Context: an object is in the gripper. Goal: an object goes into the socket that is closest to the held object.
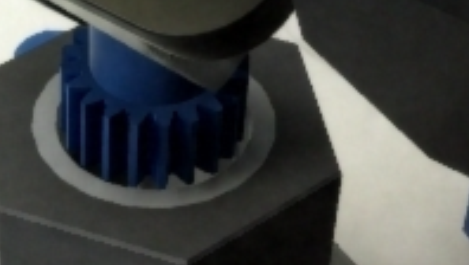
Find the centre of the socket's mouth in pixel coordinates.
[153, 120]

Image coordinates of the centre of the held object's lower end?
[152, 124]

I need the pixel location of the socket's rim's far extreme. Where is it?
[154, 56]

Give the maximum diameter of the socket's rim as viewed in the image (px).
196

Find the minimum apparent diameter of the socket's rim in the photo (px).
133

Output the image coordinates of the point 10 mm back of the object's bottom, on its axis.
[154, 63]

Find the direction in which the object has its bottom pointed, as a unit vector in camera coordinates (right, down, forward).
[0.04, 0.69, 0.72]

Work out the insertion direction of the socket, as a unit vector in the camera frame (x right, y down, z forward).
[0.06, 0.70, 0.71]

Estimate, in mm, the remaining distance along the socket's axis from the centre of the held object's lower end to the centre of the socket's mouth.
2 mm

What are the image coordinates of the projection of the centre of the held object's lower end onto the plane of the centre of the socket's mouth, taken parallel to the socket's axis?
[151, 133]

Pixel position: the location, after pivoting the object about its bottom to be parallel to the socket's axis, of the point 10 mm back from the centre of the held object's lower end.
[153, 62]

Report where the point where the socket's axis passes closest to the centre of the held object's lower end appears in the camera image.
[153, 111]

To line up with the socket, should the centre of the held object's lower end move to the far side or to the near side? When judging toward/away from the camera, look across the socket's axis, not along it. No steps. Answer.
far side

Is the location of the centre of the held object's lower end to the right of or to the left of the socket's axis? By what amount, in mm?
0 mm

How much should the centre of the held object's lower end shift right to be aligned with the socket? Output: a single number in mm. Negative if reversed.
0
